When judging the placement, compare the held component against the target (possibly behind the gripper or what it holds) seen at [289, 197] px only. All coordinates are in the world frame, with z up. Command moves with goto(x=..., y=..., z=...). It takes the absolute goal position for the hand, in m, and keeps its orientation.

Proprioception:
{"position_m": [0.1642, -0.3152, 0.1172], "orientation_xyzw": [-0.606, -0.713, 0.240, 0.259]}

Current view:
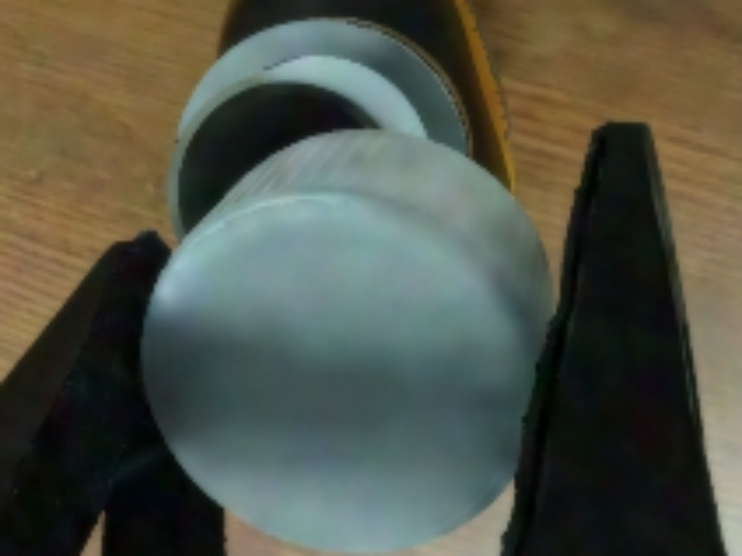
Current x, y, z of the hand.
[0.1642, -0.3152, 0.1172]
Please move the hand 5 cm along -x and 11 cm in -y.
goto(x=0.1142, y=-0.4252, z=0.1172)
